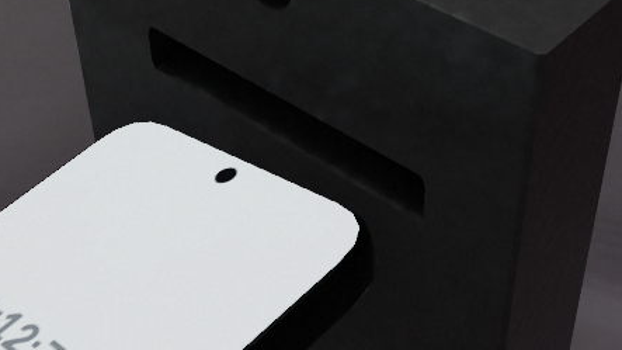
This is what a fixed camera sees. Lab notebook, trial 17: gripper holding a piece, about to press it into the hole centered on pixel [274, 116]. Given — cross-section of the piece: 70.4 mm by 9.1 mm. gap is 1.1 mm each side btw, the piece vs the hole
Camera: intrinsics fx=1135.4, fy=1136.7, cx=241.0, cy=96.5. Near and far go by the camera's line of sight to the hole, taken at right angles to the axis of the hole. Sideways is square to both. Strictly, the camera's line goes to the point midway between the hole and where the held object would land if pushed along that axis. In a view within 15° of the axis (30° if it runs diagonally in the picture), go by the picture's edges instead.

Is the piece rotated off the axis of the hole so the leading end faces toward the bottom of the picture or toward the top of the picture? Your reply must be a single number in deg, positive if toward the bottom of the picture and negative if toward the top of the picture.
-1.9

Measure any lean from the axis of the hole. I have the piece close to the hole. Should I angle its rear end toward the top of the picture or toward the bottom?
Top

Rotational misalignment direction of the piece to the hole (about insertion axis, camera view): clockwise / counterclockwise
counterclockwise

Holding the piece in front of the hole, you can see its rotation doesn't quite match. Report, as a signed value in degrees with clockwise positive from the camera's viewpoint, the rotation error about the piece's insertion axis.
-13.7 degrees

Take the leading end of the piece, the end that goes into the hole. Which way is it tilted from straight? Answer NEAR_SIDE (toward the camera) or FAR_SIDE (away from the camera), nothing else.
NEAR_SIDE

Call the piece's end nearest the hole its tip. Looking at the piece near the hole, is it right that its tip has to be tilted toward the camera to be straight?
No

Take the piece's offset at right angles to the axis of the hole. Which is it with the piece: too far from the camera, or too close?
Too close to the camera, 8.9 mm.

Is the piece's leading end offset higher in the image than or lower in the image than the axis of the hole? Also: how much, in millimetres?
lower, 7.1 mm

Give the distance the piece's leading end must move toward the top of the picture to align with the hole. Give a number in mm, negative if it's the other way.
7.1
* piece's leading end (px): (257, 176)
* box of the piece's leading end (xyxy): [159, 121, 377, 241]
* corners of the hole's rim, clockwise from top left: (147, 24), (425, 178), (422, 224), (152, 66)
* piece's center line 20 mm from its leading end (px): (175, 242)
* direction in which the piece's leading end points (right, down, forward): [0.72, -0.55, 0.44]
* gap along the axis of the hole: 16.4 mm
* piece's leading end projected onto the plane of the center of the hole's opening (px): (317, 131)
